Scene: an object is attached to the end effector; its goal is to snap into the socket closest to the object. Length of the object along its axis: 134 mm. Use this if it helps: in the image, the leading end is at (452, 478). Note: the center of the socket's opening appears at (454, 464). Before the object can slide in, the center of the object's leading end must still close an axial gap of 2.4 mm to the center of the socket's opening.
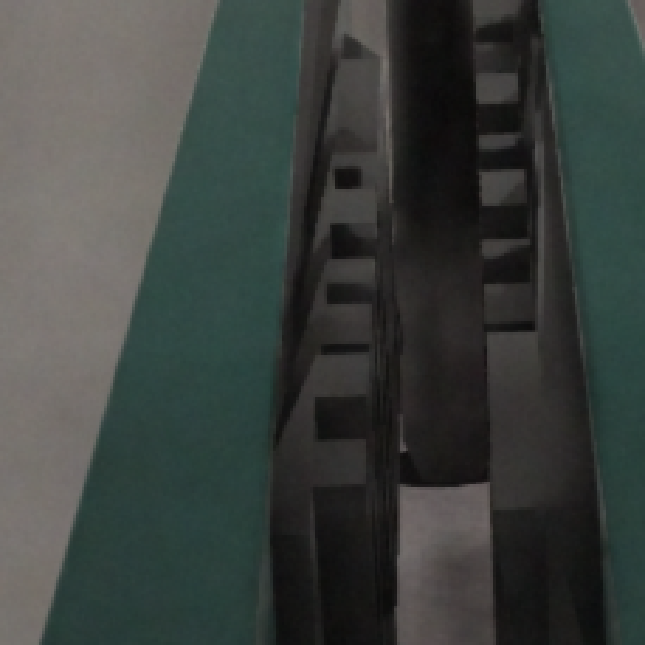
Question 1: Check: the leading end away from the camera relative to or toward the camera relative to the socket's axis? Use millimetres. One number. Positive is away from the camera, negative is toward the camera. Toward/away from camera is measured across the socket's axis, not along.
-6.3
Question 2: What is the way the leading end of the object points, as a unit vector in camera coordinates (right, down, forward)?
[0.03, 0.96, 0.27]
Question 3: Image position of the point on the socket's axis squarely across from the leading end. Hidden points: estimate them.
(453, 431)
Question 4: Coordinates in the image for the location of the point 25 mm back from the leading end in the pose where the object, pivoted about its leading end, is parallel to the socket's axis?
(433, 96)
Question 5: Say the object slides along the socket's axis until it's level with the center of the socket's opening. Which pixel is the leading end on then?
(454, 512)
